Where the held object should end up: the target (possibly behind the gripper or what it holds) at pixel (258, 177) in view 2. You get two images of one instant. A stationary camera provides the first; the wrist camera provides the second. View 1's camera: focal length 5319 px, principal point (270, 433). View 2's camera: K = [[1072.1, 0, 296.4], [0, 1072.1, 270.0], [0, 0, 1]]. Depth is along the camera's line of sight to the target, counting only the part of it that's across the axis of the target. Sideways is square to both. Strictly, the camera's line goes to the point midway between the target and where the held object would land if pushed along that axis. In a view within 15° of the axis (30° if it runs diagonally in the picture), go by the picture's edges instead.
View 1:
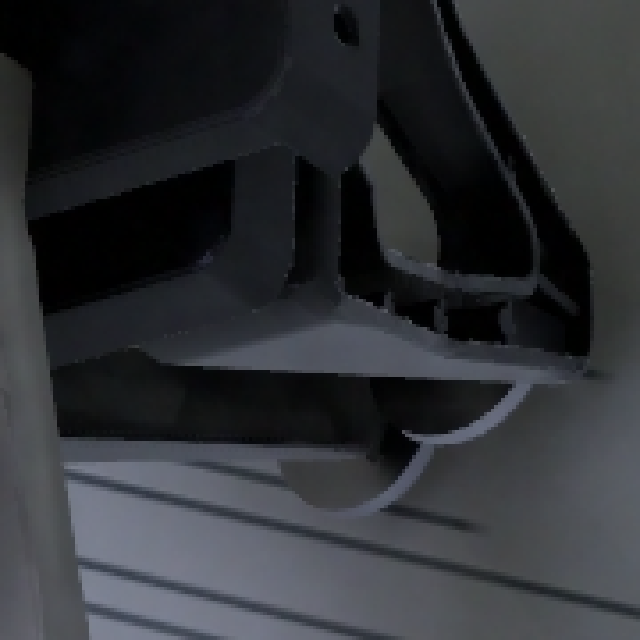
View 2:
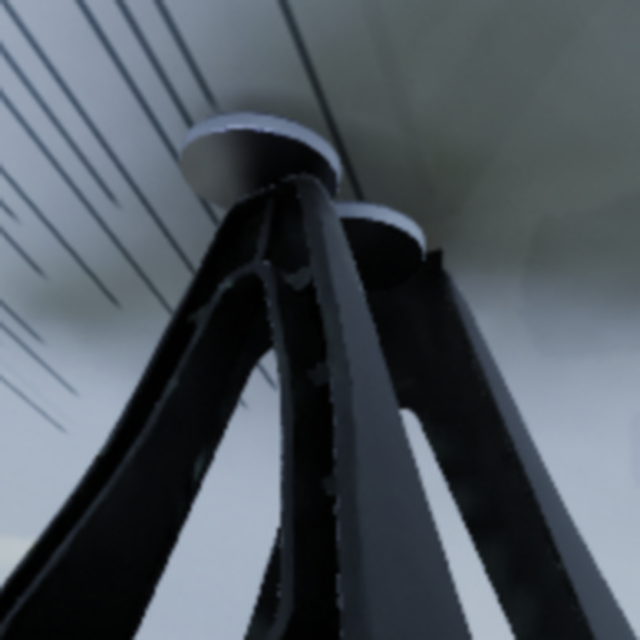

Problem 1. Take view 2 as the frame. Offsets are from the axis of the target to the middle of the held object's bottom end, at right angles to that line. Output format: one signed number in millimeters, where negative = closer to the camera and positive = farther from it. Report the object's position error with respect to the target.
9
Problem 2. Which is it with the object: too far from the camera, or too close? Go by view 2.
Too far from the camera, 9 mm.
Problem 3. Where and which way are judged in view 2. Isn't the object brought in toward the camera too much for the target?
No
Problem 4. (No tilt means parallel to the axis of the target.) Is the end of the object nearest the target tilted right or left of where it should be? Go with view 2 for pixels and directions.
left
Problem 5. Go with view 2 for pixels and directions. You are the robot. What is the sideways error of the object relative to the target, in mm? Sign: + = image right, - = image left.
+12 mm
